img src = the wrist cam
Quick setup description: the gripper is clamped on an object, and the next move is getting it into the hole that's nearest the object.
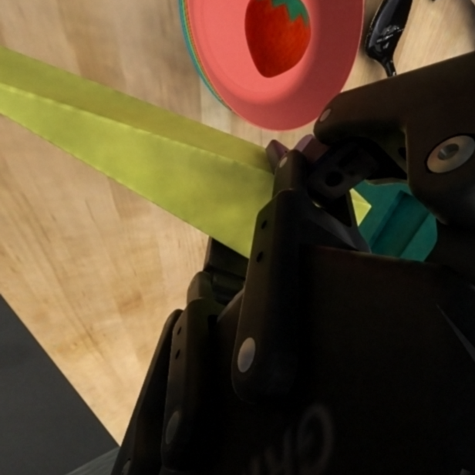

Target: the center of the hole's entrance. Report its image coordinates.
(394, 231)
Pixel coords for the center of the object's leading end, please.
(326, 238)
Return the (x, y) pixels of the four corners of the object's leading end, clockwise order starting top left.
(341, 176), (372, 206), (312, 295), (294, 259)
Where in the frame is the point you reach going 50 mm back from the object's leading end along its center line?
(257, 227)
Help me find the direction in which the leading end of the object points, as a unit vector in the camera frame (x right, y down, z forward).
[0.85, 0.14, 0.51]
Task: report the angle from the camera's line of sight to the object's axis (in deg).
52°
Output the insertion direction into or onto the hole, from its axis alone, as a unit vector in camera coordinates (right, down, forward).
[0.75, 0.06, 0.66]
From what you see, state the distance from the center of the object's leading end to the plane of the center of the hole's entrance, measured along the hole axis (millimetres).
116 mm
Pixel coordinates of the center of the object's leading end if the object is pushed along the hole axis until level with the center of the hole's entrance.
(403, 242)
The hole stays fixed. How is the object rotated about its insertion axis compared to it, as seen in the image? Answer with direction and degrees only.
clockwise 7 degrees
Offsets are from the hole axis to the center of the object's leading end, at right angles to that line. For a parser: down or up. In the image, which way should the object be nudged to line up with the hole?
up
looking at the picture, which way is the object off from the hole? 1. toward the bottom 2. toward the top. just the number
1
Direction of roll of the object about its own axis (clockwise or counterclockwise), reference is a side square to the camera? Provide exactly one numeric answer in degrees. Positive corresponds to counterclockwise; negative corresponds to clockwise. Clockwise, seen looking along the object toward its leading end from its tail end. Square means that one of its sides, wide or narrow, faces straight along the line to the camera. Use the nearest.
-34
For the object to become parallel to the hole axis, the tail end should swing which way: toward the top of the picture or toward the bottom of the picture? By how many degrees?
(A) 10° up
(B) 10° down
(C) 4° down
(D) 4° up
C
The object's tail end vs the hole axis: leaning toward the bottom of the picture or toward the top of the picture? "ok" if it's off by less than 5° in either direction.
ok
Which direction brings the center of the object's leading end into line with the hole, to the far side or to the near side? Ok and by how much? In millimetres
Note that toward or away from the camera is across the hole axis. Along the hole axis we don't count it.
far side, 10 mm
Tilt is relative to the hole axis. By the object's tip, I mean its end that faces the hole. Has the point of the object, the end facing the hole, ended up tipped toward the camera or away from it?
Toward the camera
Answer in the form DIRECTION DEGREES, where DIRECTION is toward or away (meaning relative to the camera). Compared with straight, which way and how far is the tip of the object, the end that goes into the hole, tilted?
toward 11
